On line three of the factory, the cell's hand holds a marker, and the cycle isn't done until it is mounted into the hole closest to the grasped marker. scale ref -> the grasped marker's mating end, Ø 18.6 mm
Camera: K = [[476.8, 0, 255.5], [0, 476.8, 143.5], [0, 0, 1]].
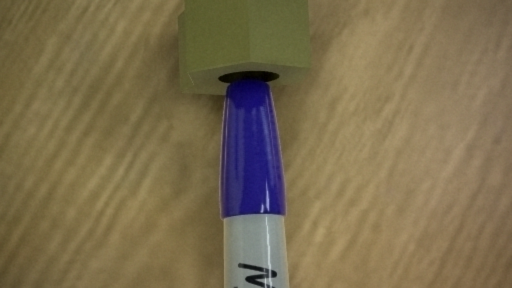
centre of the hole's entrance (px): (248, 77)
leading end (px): (248, 88)
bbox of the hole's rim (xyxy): [217, 70, 279, 84]
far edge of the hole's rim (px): (249, 84)
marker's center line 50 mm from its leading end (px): (254, 236)
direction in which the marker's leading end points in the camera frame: [-0.04, -0.96, 0.28]
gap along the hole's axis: 3 mm
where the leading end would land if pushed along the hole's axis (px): (247, 80)
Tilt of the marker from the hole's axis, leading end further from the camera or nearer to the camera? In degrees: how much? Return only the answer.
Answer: further, 12 deg
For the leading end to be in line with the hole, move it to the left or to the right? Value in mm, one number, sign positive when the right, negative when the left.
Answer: 0
